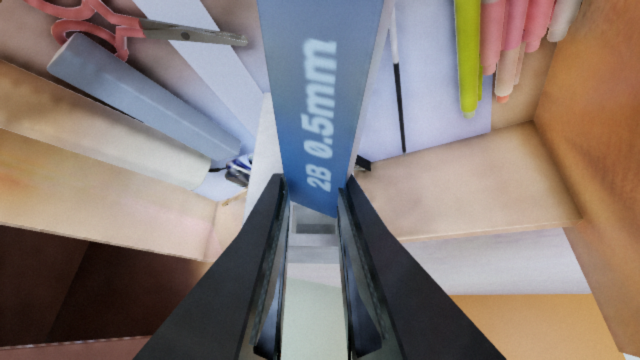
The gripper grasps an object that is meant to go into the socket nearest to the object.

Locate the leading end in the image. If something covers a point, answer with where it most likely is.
(317, 196)

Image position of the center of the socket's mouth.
(316, 219)

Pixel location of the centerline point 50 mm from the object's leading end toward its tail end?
(322, 104)

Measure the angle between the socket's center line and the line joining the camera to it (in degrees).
18.6°

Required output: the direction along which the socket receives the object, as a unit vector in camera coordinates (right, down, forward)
[-0.03, 0.46, 0.89]

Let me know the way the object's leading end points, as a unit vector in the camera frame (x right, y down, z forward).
[-0.03, 0.55, 0.83]

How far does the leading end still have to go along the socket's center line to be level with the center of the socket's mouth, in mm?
14.6 mm

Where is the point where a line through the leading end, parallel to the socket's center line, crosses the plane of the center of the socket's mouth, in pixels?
(317, 208)

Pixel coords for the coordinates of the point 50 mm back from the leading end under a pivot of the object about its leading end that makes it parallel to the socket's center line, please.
(322, 118)

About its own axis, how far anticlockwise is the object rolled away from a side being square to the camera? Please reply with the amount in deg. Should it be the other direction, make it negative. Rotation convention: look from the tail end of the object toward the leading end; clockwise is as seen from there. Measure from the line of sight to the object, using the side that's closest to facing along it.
-20.6

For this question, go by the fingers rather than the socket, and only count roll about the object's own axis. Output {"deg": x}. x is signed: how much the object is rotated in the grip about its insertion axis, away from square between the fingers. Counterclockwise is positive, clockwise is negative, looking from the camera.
{"deg": -24.1}

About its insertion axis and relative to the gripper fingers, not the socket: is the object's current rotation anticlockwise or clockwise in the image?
clockwise

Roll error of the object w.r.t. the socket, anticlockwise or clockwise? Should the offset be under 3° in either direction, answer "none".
clockwise

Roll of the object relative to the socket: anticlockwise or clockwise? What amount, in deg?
clockwise, 22.3°

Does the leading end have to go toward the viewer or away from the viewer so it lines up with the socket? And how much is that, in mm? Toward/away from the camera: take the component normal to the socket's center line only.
toward, 5.2 mm

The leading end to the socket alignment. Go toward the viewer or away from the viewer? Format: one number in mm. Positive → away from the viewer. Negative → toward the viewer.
-5.2

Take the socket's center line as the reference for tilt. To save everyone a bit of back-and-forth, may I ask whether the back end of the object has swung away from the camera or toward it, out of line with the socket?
Away
